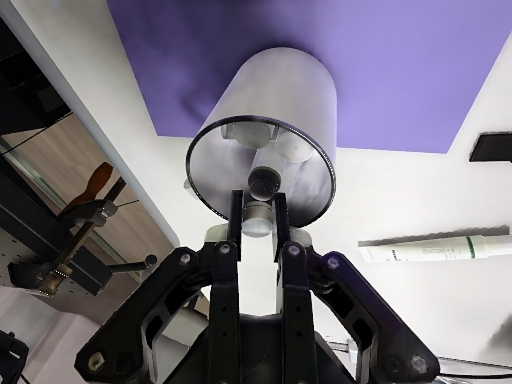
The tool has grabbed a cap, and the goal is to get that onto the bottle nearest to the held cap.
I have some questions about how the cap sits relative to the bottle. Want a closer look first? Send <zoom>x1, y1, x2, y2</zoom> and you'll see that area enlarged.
<zoom>190, 150, 290, 250</zoom>
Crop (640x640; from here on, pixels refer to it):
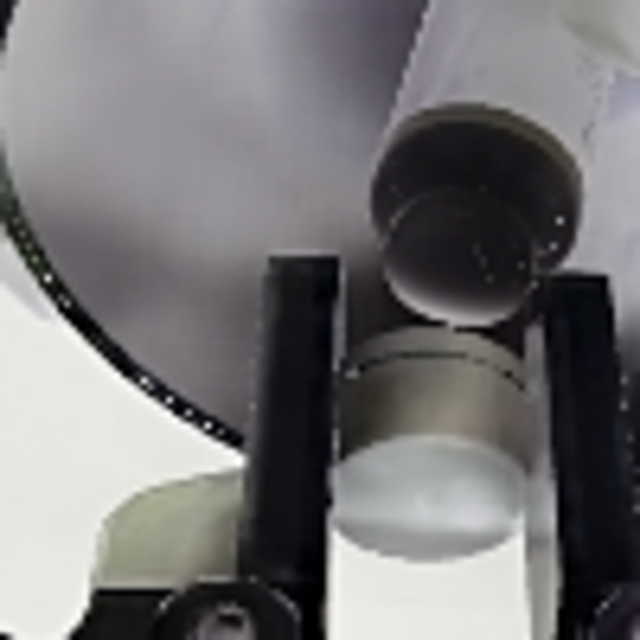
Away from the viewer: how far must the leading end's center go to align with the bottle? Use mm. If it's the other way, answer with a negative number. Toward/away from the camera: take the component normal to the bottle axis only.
-1.5
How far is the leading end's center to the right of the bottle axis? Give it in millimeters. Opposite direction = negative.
+0.6
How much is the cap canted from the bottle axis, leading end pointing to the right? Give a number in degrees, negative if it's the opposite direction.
-12
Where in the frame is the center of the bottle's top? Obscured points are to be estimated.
(455, 273)
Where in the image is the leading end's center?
(427, 395)
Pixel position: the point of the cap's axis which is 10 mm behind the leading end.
(428, 474)
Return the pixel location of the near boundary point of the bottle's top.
(469, 221)
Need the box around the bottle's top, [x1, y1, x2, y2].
[382, 218, 529, 325]
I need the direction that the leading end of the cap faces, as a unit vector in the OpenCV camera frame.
[0.00, -0.73, 0.69]
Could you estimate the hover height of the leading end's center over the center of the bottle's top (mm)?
16.1
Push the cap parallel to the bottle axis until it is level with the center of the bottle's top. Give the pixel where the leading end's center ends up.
(458, 284)
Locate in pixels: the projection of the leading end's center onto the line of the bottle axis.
(424, 384)
